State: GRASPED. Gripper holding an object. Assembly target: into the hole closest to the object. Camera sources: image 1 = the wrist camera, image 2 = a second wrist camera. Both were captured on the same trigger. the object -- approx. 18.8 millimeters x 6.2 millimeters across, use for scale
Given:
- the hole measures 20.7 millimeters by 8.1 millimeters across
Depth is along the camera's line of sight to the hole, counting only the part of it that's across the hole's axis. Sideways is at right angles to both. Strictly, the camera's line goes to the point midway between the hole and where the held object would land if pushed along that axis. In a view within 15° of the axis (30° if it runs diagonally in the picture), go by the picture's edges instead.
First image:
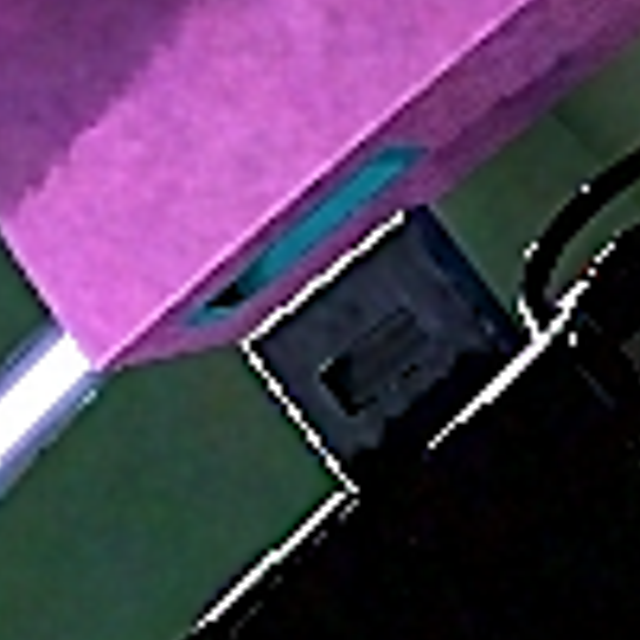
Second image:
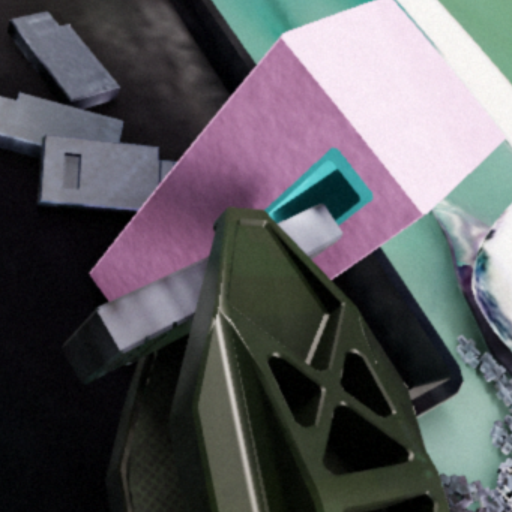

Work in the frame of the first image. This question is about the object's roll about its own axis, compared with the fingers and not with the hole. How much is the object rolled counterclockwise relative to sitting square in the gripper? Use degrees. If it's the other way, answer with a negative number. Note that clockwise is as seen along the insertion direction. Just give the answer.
-5
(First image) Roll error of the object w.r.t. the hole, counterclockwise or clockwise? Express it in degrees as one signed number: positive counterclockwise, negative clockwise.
0
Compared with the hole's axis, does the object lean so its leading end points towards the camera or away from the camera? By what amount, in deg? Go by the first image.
7 deg towards
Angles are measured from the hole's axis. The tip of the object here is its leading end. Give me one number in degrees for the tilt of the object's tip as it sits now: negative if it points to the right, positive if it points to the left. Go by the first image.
+2°
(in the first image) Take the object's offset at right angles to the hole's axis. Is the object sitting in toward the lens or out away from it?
in
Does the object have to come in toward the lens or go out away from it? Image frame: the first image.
out
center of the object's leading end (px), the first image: (331, 272)
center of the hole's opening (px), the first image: (303, 237)
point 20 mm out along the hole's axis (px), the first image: (435, 426)
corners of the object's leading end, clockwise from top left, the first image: (238, 344), (402, 210), (426, 201), (266, 330)
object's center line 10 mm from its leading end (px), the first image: (403, 368)
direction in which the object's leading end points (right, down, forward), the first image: [-0.60, -0.80, -0.04]
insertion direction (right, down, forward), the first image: [-0.57, -0.82, 0.08]
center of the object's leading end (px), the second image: (299, 245)
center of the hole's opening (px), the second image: (309, 209)
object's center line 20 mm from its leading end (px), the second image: (208, 292)
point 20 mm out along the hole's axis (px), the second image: (230, 265)
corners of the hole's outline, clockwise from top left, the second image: (262, 218), (329, 158), (362, 199), (291, 255)
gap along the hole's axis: 4.9 mm
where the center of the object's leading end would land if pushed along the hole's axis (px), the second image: (317, 232)
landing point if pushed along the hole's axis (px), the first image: (299, 226)
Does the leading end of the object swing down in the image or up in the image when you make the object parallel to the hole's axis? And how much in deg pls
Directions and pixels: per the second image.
7 deg up
